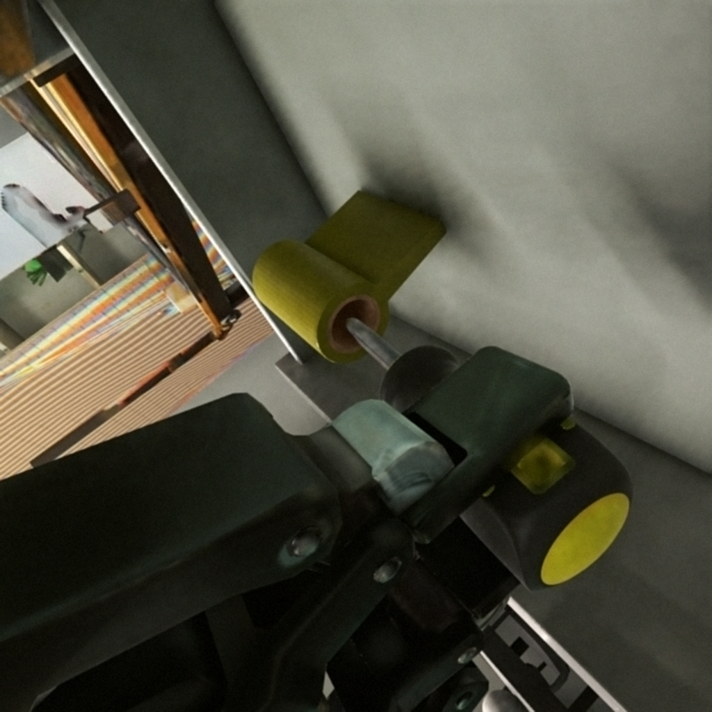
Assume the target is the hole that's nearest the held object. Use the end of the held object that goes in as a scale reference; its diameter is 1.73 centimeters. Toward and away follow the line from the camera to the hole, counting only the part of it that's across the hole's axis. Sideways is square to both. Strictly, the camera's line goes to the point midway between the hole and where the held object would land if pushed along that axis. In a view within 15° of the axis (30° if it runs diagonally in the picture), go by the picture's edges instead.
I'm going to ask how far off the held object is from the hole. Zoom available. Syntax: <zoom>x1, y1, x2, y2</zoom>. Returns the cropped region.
<zoom>250, 230, 490, 470</zoom>
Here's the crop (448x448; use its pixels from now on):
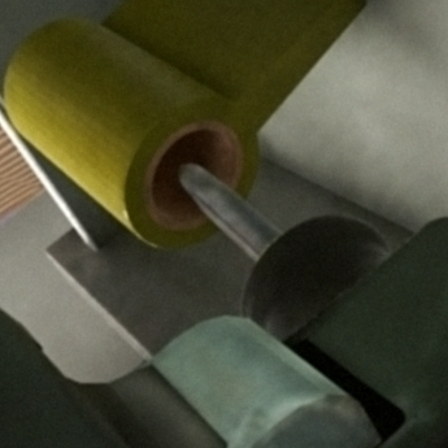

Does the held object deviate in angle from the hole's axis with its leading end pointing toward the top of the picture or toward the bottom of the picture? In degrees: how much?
Up, 4°

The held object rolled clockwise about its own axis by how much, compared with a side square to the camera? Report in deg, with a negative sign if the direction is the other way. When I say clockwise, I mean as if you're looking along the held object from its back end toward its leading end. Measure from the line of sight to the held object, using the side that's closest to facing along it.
+4

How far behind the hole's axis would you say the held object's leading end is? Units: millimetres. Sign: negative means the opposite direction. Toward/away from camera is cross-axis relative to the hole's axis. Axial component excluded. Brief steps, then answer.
Leading end at [181, 167], hole at [194, 176]
Gap along the axis ≈ 8.4 mm
Pushed straight in, it lands at [157, 150]
Its miss has a component of 45.9 px toward the viewer
Scale that way ≈ 3.93 px/mm
Offset = 45.9 / 3.93 = 11.7 mm
Answer: -11.7

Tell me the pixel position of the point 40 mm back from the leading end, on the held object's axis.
[301, 279]

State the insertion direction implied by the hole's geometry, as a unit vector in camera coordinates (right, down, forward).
[-0.55, -0.44, 0.70]

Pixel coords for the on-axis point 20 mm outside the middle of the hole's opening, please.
[256, 220]

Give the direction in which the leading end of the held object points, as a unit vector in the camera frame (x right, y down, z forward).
[-0.45, -0.46, 0.76]

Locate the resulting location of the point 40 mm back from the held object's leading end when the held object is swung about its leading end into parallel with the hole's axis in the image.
[327, 272]
